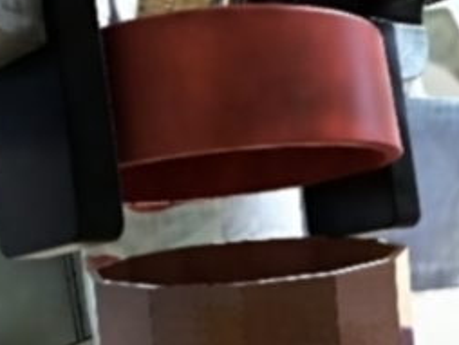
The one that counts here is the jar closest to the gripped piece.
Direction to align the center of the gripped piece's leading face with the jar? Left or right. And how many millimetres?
Right, 2.8 mm
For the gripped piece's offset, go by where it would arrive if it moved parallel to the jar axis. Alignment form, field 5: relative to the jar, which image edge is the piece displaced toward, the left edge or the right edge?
Left edge
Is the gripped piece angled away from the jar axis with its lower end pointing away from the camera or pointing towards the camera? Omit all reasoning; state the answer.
Towards
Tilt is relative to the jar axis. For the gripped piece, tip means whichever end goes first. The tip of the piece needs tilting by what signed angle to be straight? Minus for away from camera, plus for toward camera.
-11°
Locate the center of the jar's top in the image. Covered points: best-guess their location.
(247, 257)
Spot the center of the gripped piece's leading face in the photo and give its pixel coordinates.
(223, 178)
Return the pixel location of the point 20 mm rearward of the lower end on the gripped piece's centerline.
(208, 53)
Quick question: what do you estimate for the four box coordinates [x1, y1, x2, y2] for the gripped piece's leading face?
[39, 141, 402, 206]
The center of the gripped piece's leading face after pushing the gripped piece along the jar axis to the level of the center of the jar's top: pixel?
(230, 257)
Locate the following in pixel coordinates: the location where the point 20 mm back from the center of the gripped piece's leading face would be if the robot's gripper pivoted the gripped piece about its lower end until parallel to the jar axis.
(211, 49)
